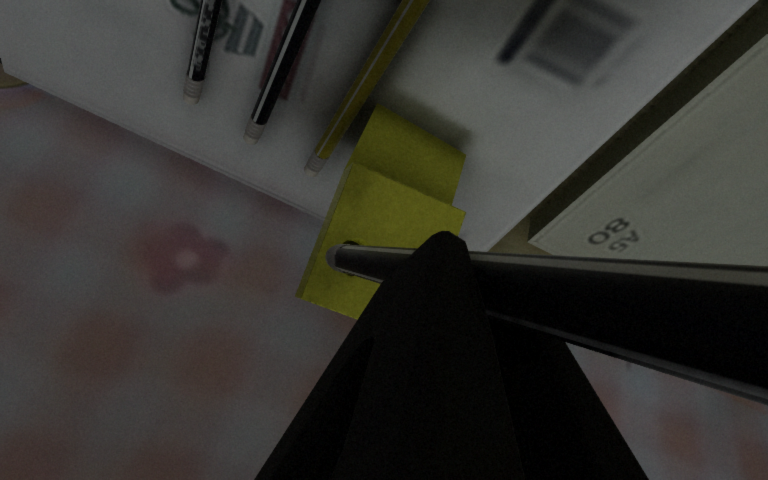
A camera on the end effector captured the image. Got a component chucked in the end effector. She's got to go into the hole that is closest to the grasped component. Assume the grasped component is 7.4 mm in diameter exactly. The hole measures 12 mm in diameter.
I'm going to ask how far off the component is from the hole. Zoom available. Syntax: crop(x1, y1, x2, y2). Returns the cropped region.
crop(250, 180, 410, 340)
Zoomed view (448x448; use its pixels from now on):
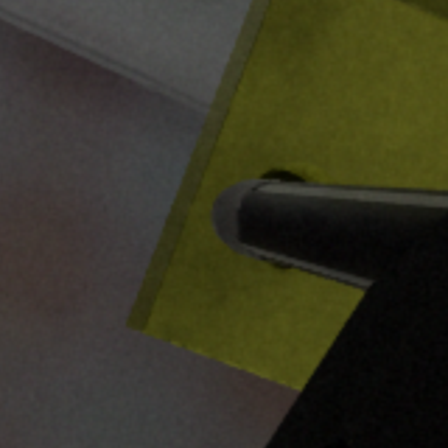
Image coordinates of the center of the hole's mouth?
(297,217)
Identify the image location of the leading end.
(242,215)
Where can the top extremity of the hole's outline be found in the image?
(297,162)
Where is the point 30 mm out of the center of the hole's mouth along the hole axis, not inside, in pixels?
(373,208)
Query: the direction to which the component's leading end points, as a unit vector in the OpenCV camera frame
[-0.28, 0.00, 0.96]
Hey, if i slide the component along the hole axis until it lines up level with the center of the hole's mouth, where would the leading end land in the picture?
(221,218)
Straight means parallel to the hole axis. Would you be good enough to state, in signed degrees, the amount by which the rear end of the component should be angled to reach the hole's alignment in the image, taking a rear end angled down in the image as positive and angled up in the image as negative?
-3°
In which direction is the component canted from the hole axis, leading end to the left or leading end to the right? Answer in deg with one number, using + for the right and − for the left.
0
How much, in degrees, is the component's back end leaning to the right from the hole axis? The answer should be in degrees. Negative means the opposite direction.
0
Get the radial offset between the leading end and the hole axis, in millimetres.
8
